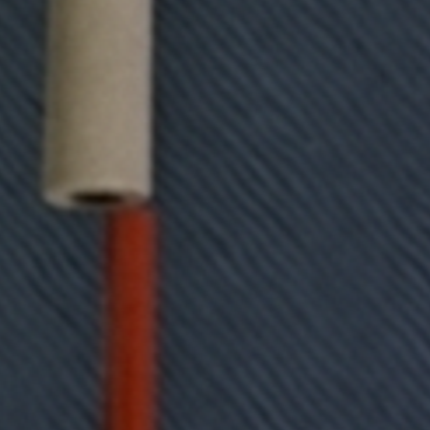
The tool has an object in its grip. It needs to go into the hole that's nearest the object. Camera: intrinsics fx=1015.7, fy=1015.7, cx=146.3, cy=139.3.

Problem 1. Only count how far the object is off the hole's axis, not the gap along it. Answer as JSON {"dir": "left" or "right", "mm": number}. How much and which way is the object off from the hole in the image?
{"dir": "right", "mm": 5.2}
